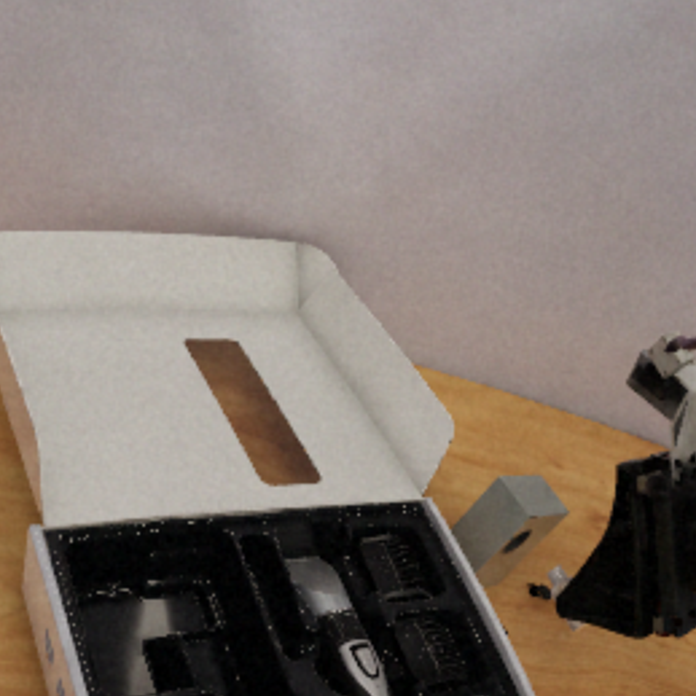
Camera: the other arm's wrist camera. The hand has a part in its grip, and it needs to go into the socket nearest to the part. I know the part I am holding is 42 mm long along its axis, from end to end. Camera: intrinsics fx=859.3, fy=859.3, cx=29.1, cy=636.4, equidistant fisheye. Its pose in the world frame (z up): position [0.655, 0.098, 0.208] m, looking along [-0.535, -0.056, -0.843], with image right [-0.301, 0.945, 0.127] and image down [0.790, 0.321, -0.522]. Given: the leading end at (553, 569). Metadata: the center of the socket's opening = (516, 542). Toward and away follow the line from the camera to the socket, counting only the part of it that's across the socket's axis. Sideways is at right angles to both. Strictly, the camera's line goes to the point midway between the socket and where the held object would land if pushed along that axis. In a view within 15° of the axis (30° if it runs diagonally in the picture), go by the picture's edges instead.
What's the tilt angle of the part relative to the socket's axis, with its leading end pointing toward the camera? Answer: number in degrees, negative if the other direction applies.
4.3

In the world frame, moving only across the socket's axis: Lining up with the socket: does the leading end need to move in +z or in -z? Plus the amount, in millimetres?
Hard to tell from this view: somewhere between 19.0 mm -z and 9.0 mm -z. I'd look again from closer, or from another side.

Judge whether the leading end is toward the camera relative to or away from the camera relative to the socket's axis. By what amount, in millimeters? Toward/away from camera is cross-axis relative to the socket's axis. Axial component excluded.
Can't tell exactly from this view: probably between 25.0 mm toward and 5.0 mm away. I'd look again from closer, or from another side.

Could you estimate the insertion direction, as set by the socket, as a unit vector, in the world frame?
[-0.76, -0.65, 0.00]

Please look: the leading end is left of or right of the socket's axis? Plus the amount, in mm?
Right, 9.7 mm

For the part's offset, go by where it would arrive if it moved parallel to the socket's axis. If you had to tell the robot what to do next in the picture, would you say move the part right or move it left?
I'd say move it left.

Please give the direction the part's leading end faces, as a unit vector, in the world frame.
[-0.75, -0.65, 0.11]

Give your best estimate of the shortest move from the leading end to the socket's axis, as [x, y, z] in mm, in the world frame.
[1.2, -1.5, -10.7]

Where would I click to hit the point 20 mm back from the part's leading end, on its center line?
(568, 595)

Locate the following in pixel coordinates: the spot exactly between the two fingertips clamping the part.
(569, 590)

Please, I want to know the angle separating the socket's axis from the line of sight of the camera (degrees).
75.4 deg

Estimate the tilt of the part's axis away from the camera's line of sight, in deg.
82.5 deg

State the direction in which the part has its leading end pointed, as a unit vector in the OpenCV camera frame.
[-0.37, -0.86, 0.34]

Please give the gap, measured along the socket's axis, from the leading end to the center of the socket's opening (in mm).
31.7 mm

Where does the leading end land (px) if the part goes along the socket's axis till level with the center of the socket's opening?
(526, 532)
